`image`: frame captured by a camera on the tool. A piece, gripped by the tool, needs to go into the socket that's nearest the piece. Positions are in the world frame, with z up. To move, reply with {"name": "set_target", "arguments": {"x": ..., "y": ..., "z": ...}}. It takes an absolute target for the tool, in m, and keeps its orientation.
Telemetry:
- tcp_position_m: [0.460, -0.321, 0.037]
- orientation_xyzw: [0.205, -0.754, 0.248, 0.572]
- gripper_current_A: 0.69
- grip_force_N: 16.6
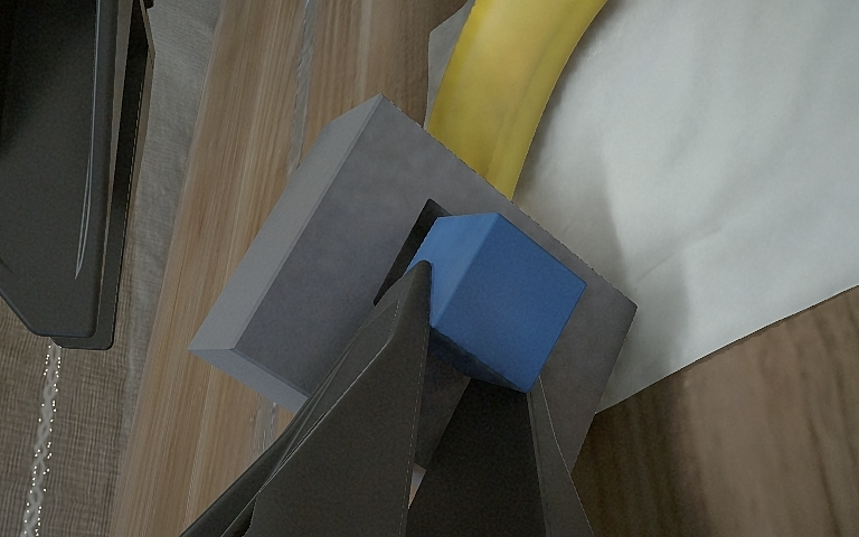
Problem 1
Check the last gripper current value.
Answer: 0.69 A
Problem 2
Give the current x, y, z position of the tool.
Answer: [0.460, -0.321, 0.037]
